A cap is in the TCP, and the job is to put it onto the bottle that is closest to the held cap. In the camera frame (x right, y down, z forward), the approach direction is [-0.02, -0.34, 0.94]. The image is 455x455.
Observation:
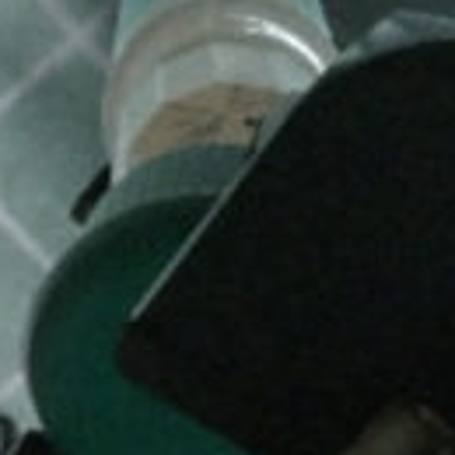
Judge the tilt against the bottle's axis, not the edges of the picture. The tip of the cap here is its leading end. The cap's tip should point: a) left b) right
a

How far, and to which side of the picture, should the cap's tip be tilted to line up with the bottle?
4° to the left

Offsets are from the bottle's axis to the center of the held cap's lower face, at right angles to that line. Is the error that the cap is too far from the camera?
Yes
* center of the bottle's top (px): (232, 190)
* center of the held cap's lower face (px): (222, 280)
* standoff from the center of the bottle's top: 21 mm
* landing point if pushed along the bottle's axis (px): (217, 206)
